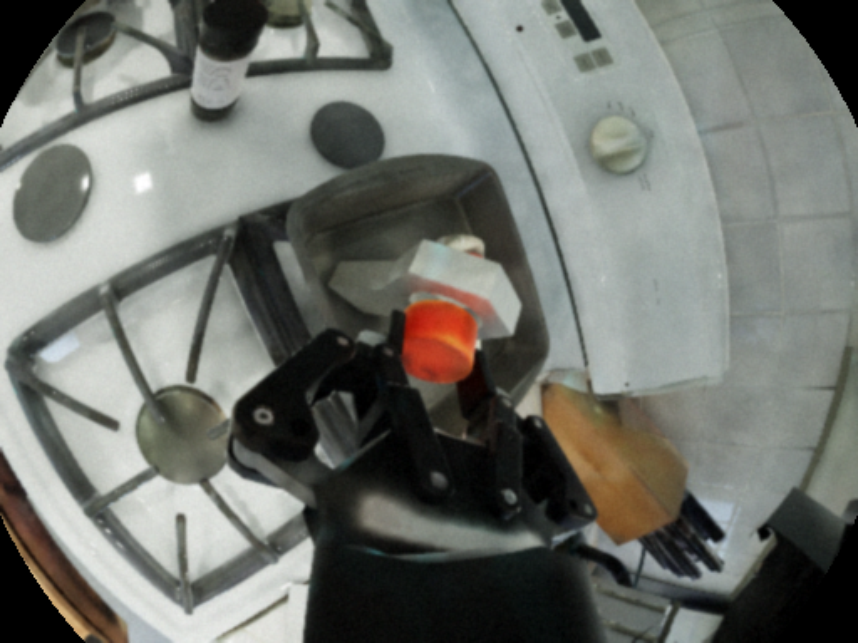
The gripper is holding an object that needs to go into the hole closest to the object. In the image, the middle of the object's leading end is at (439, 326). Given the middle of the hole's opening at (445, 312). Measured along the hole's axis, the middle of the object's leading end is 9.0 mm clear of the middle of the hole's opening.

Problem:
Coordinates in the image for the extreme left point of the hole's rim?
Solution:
(409, 298)

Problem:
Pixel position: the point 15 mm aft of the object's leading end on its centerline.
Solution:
(434, 347)

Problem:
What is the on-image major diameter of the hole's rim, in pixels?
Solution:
78

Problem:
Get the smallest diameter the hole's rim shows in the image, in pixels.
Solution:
27

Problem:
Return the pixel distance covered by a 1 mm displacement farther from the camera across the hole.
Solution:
0.6

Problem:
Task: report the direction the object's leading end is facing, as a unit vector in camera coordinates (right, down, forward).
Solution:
[0.21, -0.76, 0.62]

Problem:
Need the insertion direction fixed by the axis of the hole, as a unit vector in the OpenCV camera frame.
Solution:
[0.36, -0.88, 0.30]

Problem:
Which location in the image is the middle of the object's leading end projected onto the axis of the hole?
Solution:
(439, 326)

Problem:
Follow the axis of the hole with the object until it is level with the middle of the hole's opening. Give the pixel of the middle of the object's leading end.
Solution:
(445, 312)

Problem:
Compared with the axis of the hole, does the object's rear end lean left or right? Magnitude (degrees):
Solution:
6 deg right

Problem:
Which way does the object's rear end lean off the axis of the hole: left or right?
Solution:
right

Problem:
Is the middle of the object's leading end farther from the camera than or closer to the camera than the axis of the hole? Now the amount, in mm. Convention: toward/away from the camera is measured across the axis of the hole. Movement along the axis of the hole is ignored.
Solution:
Hard to tell from this view: somewhere between 2.0 mm closer and 10.0 mm farther. I'd look again from closer, or from another side.

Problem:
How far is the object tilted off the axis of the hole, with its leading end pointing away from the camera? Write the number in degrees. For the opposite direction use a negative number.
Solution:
21

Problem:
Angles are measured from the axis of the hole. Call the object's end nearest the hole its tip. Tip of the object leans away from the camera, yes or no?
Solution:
Yes

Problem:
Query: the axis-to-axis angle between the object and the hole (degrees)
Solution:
22
